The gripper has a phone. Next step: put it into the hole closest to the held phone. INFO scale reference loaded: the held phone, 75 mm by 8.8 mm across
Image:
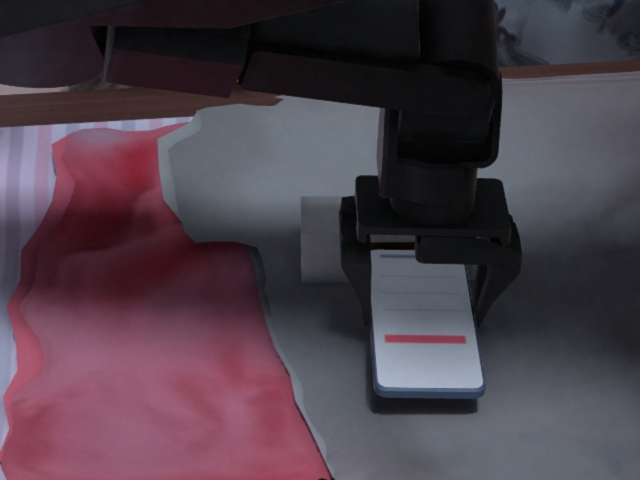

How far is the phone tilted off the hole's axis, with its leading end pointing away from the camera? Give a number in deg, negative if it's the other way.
-2

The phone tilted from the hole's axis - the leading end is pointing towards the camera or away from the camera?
towards

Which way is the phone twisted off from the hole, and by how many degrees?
Clockwise, 2°

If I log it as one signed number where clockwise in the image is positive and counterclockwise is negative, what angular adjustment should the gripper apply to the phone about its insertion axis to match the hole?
-2°

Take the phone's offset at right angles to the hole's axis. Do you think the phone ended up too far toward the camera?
No

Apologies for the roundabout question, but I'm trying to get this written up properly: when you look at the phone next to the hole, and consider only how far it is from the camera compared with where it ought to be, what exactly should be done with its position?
Move it closer to the camera

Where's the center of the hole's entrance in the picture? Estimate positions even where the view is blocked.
(410, 247)

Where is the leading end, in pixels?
(414, 253)

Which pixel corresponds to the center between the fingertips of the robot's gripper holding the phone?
(421, 322)

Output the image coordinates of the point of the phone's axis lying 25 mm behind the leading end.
(416, 273)

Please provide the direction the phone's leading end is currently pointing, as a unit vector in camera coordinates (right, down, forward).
[-0.02, -0.57, 0.82]

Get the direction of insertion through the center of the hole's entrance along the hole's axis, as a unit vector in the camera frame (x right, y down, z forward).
[-0.02, -0.55, 0.83]

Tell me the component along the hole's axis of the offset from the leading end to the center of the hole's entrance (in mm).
5.4 mm

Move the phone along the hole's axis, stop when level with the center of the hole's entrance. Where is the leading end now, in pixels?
(413, 249)

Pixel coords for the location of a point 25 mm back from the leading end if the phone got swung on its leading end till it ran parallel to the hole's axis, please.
(416, 272)
